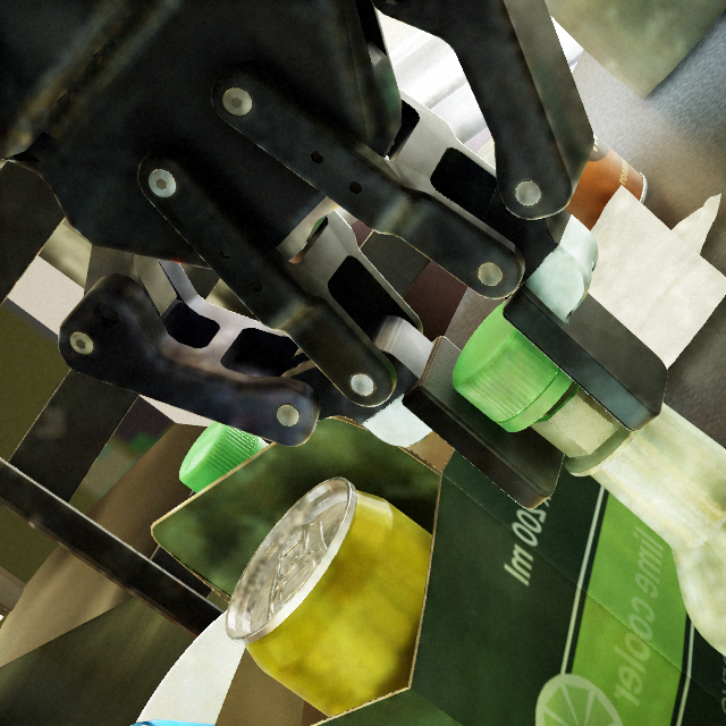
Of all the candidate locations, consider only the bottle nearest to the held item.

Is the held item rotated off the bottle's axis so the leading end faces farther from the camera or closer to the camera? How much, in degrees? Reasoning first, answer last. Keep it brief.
Leading end at (546, 382)
10 mm back along its center line: (511, 353)
If it were straight, that would be at (511, 353)
The difference has a component of 0.7 px farther from the camera
At about 1.61 px/mm, that's 0.7 / 1.61 = 0.4 mm
Its tail end leans asin(0.4 / 10) = 2° that way, so its leading end points closer to the camera
Answer: closer, 2°
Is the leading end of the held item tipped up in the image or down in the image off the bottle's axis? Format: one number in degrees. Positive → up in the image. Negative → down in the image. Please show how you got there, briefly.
Leading end at (546, 382)
10 mm back along its center line: (511, 353)
If it were straight, that would be at (511, 353)
The difference has a component of 0.1 px up in the image
At about 4.84 px/mm, that's 0.1 / 4.84 = 0.0 mm
Its tail end leans asin(0.0 / 10) = 0° that way
Answer: 0
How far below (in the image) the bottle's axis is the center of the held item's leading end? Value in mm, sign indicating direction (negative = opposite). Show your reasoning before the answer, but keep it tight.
Leading end at (546, 382), bottle at (559, 384)
Gap along the axis ≈ 3.1 mm
Pushed straight on, it lands at (557, 391)
Its miss has a component of 6.4 px down in the image
Scale that way ≈ 4.79 px/mm
Offset = 6.4 / 4.79 = 1.3 mm
Answer: 1.3
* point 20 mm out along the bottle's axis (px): (489, 327)
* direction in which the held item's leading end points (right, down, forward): [0.76, 0.60, 0.23]
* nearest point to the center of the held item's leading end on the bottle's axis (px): (548, 375)
